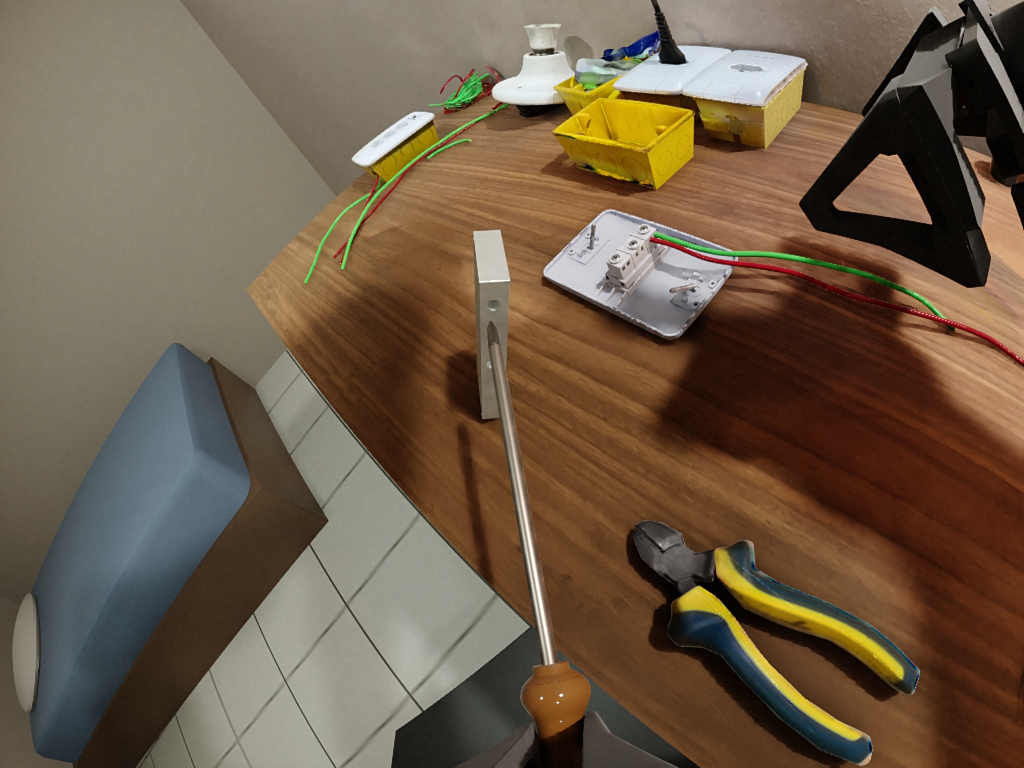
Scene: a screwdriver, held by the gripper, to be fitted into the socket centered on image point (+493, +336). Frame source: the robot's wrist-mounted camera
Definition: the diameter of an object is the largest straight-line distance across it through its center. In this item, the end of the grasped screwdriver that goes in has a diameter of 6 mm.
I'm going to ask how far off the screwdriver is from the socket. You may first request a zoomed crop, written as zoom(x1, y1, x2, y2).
zoom(430, 240, 560, 370)
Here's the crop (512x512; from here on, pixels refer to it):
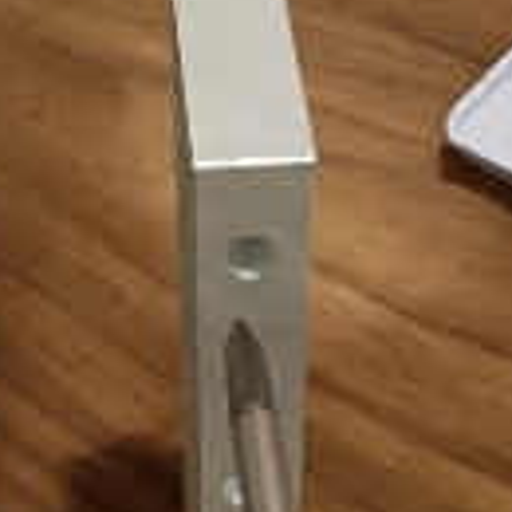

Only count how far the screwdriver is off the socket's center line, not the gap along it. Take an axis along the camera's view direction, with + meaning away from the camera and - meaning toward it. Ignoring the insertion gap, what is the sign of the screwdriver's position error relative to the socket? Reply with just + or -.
-

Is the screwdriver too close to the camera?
Yes.

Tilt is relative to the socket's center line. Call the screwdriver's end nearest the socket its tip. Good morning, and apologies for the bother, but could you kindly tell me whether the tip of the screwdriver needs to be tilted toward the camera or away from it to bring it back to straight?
Away

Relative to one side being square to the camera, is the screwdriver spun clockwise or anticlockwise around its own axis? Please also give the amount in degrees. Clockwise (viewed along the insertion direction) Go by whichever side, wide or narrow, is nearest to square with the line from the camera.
Unclear from this view: somewhere between 9.0° clockwise and 19.0° anticlockwise. A closer look or another angle would help.

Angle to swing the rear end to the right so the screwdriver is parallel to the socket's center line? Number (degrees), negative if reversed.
-1.3
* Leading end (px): [238, 320]
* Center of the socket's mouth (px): [249, 380]
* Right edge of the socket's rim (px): [277, 376]
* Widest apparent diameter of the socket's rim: 55 px
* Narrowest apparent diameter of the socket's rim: 38 px
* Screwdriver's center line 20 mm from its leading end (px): [262, 463]
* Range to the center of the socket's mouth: 23.0 cm
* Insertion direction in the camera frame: [-0.13, -0.78, 0.61]
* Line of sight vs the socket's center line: 46.4°

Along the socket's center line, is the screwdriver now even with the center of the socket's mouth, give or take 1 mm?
No
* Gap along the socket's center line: 9.0 mm
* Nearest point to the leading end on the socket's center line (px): [257, 432]
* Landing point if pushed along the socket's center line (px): [231, 268]
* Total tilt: 7.7°
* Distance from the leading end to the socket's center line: 19.6 mm
